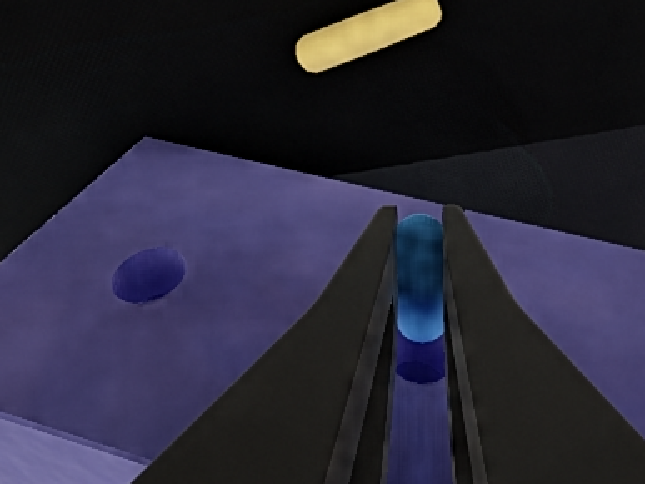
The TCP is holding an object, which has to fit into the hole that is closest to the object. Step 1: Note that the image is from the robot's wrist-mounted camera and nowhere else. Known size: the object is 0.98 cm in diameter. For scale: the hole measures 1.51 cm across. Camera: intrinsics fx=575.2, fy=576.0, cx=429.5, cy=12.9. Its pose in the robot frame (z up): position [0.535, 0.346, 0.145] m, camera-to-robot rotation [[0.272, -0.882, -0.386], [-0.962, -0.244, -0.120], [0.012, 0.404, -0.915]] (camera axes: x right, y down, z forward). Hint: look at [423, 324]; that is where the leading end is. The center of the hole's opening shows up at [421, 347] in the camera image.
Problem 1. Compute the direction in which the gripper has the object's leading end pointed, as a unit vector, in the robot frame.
[-0.95, -0.30, -0.02]
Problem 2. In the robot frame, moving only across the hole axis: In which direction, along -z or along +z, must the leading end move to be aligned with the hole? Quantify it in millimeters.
3 mm -z
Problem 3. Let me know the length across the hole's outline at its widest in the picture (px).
75
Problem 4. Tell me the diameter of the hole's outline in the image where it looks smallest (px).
68
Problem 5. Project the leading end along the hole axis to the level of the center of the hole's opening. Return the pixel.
[418, 360]
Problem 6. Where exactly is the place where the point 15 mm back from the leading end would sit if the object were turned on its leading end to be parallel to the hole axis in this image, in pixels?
[430, 267]
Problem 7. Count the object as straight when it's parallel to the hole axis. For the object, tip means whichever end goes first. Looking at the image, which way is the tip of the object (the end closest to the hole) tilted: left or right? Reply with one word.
right
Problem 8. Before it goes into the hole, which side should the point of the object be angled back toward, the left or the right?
It should be angled back toward the left.
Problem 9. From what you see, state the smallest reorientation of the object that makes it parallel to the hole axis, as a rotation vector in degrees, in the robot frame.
[0, 1, -7]
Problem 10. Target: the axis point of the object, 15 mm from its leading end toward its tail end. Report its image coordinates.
[420, 268]
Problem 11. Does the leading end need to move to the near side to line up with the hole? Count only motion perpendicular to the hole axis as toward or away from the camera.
No
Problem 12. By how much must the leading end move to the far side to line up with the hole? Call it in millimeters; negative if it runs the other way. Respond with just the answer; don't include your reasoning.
+3
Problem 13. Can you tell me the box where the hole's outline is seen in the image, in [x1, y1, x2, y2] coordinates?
[384, 314, 458, 384]
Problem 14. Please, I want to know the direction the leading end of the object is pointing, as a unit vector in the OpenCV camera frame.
[0.03, 0.91, 0.42]
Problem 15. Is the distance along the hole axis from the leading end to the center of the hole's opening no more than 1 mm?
No
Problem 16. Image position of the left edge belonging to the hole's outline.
[384, 340]
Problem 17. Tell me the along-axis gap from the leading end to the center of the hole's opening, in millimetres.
10
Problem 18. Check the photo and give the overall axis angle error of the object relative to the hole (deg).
7
